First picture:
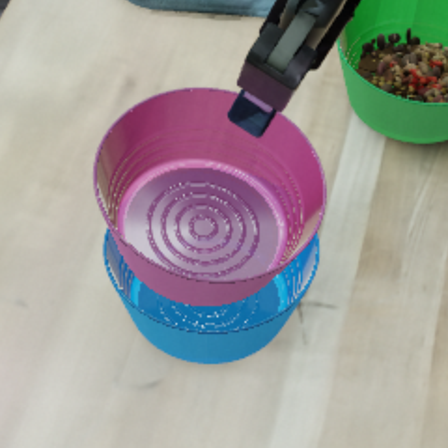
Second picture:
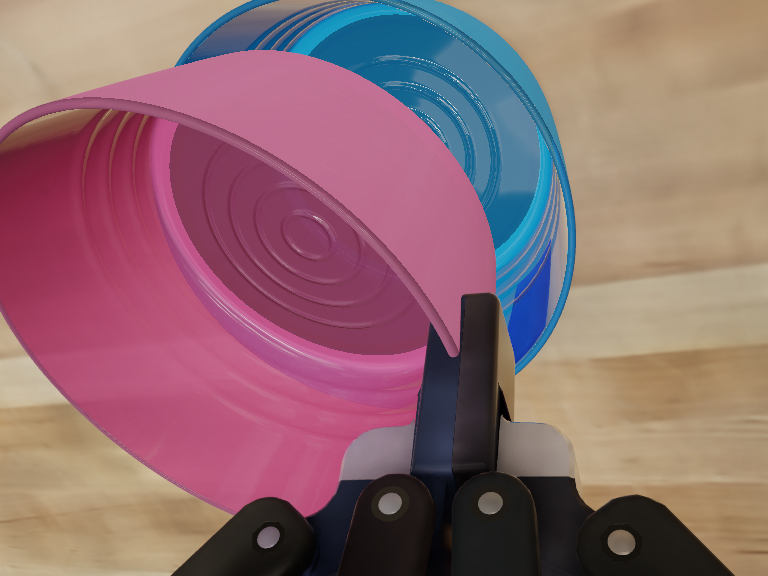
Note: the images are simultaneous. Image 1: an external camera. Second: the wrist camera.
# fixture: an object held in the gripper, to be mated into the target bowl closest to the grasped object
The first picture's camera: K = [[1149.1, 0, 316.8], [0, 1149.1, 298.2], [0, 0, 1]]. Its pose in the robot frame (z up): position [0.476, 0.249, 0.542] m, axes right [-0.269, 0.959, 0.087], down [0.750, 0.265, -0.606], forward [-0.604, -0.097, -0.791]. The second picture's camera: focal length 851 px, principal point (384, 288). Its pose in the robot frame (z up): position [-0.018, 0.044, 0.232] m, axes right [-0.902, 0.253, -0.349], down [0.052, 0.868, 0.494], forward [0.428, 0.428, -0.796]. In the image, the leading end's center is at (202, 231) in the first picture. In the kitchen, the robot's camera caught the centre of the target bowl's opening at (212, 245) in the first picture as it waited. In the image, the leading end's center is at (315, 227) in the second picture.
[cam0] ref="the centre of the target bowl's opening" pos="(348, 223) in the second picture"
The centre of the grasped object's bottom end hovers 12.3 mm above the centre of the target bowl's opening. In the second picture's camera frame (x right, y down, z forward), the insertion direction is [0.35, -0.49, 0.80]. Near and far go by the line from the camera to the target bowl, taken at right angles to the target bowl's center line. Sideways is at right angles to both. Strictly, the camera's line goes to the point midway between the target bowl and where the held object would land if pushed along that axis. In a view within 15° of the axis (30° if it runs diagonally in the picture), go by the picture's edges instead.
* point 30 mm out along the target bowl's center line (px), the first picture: (212, 209)
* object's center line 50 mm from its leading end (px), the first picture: (213, 179)
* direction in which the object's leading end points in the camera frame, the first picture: [-0.20, 0.48, 0.86]
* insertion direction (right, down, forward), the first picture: [-0.09, 0.61, 0.79]
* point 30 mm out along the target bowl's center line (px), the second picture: (298, 279)
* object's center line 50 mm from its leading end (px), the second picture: (206, 363)
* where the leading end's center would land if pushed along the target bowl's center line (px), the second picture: (335, 206)
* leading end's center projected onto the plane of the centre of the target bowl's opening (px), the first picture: (202, 245)
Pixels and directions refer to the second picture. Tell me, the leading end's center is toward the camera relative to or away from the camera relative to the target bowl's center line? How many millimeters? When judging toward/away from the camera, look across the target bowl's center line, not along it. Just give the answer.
toward, 1.3 mm
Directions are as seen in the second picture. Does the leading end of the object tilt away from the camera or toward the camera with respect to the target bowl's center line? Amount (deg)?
toward, 10 degrees
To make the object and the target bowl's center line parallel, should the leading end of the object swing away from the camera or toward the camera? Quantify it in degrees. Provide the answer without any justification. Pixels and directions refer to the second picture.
away, 10 degrees
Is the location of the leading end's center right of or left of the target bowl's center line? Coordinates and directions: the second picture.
left
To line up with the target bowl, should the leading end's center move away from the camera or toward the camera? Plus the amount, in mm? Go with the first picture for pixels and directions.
away, 0.4 mm
